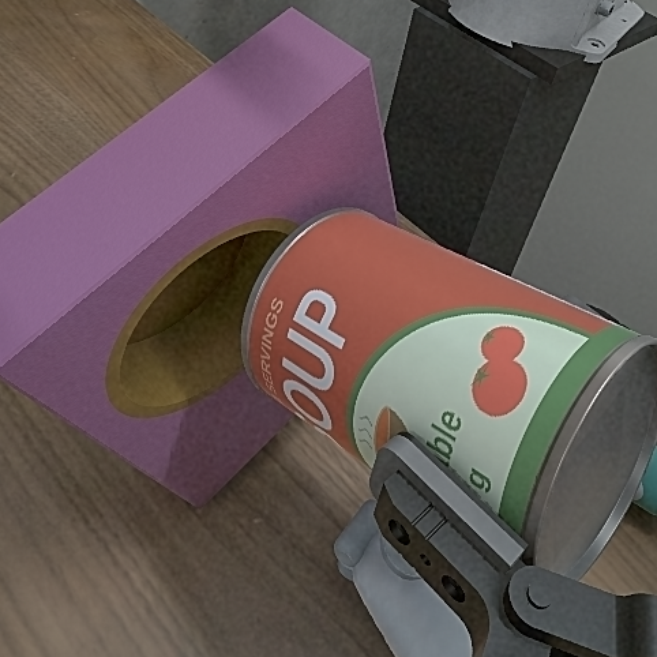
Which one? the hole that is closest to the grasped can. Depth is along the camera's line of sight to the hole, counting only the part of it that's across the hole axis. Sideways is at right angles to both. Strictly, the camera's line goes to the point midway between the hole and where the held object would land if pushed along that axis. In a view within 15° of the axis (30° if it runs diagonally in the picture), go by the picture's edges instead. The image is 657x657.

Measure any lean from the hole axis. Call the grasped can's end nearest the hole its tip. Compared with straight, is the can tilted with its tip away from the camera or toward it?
It's tilted with its tip away from the camera.
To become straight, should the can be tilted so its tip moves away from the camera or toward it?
It should be tilted so its tip moves toward the camera.
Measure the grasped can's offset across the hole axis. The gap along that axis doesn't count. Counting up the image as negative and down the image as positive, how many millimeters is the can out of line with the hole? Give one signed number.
-26 mm
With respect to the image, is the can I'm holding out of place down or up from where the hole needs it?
up
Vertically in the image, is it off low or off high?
High
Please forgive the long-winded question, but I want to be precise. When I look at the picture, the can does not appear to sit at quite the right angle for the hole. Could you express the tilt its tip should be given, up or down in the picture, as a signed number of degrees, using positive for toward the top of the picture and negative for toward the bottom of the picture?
+9°
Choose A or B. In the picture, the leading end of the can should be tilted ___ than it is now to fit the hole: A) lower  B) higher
B
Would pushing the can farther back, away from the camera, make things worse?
Yes
